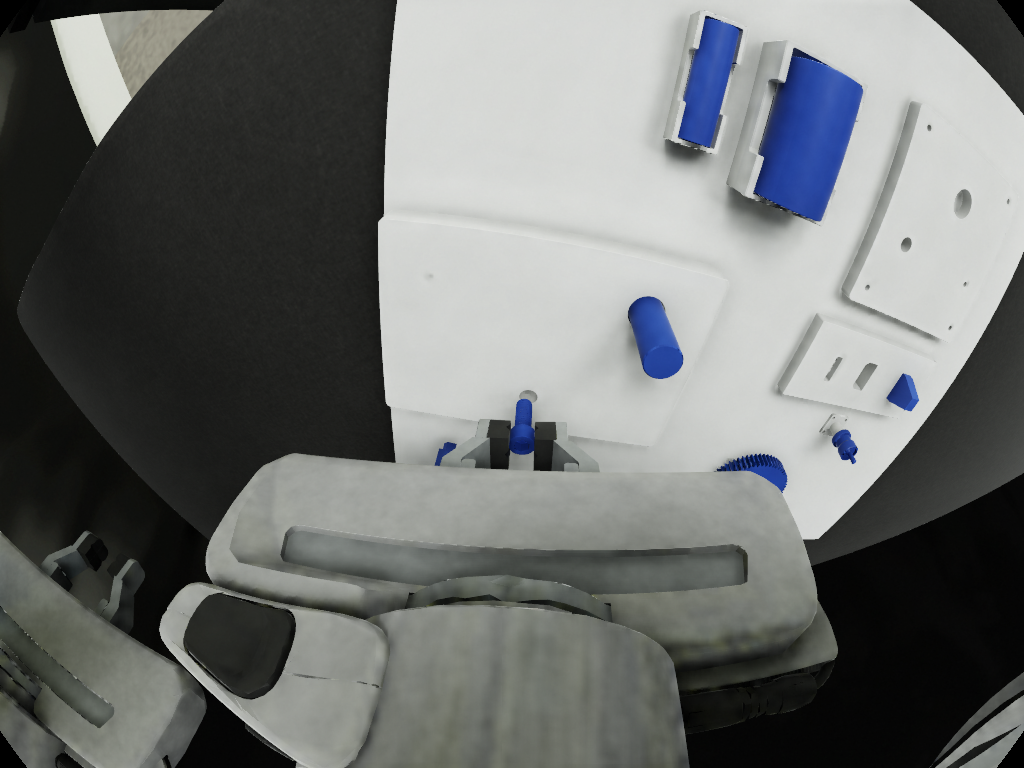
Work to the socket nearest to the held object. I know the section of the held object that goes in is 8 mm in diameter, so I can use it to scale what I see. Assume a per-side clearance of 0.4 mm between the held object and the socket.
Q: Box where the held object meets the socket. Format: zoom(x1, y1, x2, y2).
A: zoom(470, 350, 570, 450)
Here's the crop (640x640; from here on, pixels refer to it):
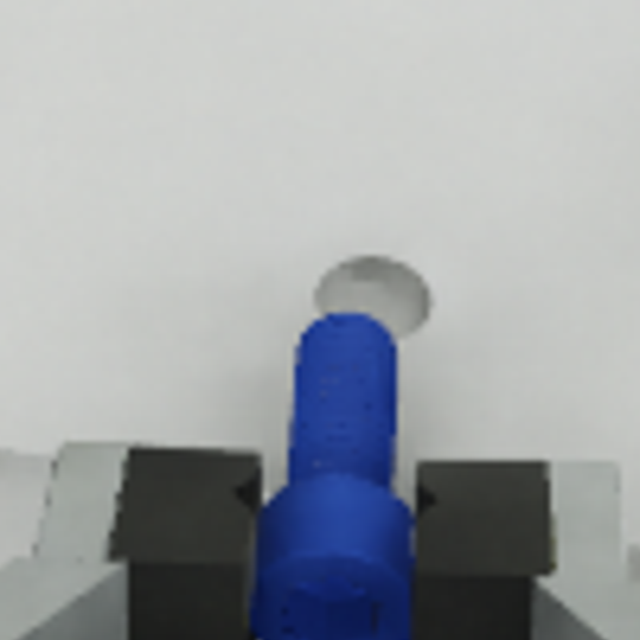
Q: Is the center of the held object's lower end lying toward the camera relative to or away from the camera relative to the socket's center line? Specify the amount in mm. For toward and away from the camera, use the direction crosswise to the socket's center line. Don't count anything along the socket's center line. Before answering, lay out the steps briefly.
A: Leading end at (348, 350), socket at (373, 302)
Gap along the axis ≈ 2.8 mm
Pushed straight in, it lands at (350, 327)
Its miss has a component of 26.7 px away from the camera
Scale that way ≈ 9.5 px/mm
Offset = 26.7 / 9.5 = 2.8 mm
Answer: away, 2.8 mm
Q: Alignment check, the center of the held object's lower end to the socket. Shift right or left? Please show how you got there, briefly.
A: Leading end at (348, 350), socket at (373, 302)
Gap along the axis ≈ 2.8 mm
Pushed straight in, it lands at (350, 327)
Its miss has a component of 21.0 px left
Scale that way ≈ 12.68 px/mm
Offset = 21.0 / 12.68 = 1.7 mm
Answer: right
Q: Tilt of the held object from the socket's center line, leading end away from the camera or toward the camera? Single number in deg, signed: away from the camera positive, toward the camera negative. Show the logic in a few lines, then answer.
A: Leading end at (348, 350)
20 mm back along its center line: (336, 532)
If it were straight, that would be at (330, 533)
The difference has a component of 2.0 px toward the camera
At about 9.48 px/mm, that's 2.0 / 9.48 = 0.2 mm
Its rear end leans asin(0.2 / 20) = 1° that way, so its leading end points away from the camera
Answer: +1
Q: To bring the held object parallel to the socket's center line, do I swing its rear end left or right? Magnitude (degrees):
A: left, 1 deg
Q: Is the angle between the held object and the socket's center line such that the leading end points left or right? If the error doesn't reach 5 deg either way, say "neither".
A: neither
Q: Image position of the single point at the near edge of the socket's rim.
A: (377, 258)
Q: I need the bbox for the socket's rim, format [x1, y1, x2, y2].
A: [316, 258, 430, 345]
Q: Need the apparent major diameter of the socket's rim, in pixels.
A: 115 px
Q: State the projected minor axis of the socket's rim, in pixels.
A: 86 px
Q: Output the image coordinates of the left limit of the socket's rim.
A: (315, 297)
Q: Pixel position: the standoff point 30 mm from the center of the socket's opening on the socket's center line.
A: (349, 581)
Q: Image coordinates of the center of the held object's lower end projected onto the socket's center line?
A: (371, 325)
